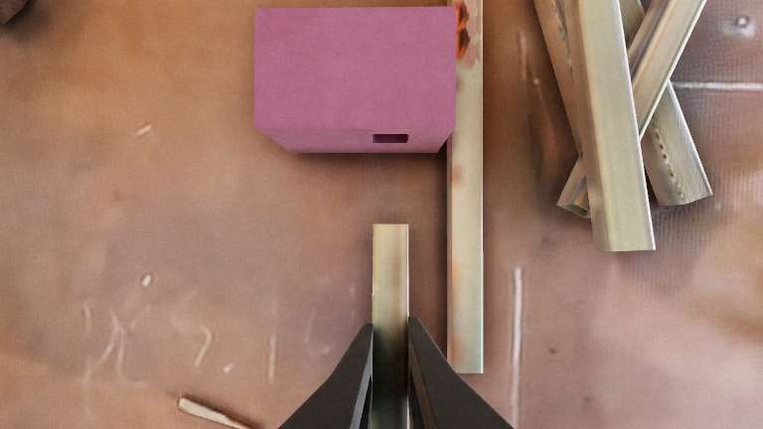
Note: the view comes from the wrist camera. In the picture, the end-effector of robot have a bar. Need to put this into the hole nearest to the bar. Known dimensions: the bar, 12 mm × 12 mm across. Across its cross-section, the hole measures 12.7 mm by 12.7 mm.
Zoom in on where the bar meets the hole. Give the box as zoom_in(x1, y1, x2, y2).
zoom_in(300, 50, 570, 320)
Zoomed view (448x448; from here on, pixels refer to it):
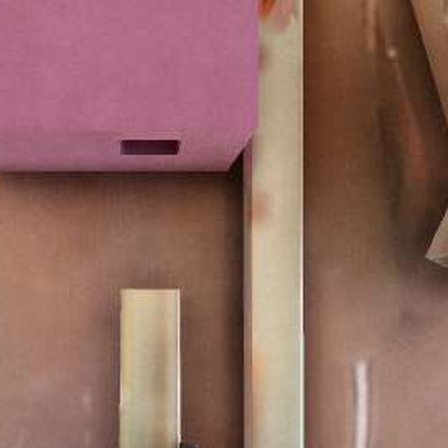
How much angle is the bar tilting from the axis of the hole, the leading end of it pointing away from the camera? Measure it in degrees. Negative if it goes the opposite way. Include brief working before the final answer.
If it were straight, the bar would be seen about 91° from end-on
It's seen about 83° from end-on
Its rear end leans 91 - 83 = 8° closer to the camera, so its leading end points farther from the camera
Answer: 8
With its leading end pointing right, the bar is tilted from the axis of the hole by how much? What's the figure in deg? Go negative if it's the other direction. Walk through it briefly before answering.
Leading end at [151, 292]
30 mm back along its center line: [150, 439]
If it were straight, that would be at [150, 435]
The difference has a component of 0.2 px left
At about 4.83 px/mm, that's 0.2 / 4.83 = 0.0 mm
Its rear end leans asin(0.0 / 30) = 0° that way
Answer: 0
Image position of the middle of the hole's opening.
[149, 147]
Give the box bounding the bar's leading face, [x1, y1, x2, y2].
[121, 289, 180, 295]
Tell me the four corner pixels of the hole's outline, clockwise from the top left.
[117, 140], [181, 140], [178, 154], [120, 154]
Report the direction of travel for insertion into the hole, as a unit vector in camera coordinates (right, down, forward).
[0.00, -1.00, 0.01]
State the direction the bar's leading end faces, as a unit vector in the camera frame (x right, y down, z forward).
[0.01, -0.99, 0.15]
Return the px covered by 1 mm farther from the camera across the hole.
1.2
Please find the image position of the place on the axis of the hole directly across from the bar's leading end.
[148, 292]
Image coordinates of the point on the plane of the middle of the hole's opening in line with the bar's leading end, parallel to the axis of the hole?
[151, 150]
